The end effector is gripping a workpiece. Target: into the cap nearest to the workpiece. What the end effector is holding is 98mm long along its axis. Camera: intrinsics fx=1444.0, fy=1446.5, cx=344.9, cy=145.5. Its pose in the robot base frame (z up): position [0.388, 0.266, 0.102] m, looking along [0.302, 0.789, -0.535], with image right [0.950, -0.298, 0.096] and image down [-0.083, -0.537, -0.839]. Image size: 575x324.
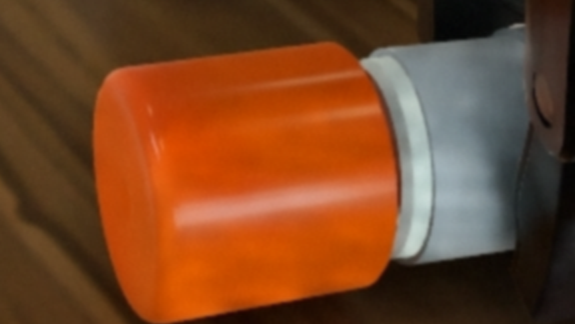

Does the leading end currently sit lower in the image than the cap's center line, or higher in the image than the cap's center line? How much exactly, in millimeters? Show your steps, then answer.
Leading end at (365, 160), cap at (344, 164)
Gap along the axis ≈ 2.6 mm
Pushed straight in, it lands at (344, 163)
Its miss has a component of 0.3 px toward the top of the picture
Scale that way ≈ 9.04 px/mm
Offset = 0.3 / 9.04 = 0.0 mm
So: 0.0 mm

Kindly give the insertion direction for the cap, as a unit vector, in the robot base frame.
[-0.99, -0.11, 0.00]

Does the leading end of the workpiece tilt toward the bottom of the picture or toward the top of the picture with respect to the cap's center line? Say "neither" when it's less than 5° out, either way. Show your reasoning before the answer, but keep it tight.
Leading end at (365, 160)
10 mm back along its center line: (448, 149)
If it were straight, that would be at (445, 147)
The difference has a component of 2.4 px toward the bottom of the picture
At about 8.8 px/mm, that's 2.4 / 8.8 = 0.3 mm
Its back end leans asin(0.3 / 10) = 2° that way, so its leading end points toward the top of the picture
So: neither

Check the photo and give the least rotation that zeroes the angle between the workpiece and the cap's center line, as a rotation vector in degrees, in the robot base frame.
[0, 1, 4]

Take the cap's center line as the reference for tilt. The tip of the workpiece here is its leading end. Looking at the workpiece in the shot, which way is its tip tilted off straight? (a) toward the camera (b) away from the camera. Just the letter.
b

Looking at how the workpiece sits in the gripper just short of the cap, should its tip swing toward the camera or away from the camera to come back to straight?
Its tip should swing 4° toward the camera.

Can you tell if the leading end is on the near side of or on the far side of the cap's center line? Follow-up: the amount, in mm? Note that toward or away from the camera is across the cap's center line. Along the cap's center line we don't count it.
0.2 mm to the near side

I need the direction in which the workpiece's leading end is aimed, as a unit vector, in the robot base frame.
[-1.00, -0.03, -0.02]
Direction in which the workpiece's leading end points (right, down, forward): [-0.94, 0.12, -0.32]
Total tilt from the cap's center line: 4°
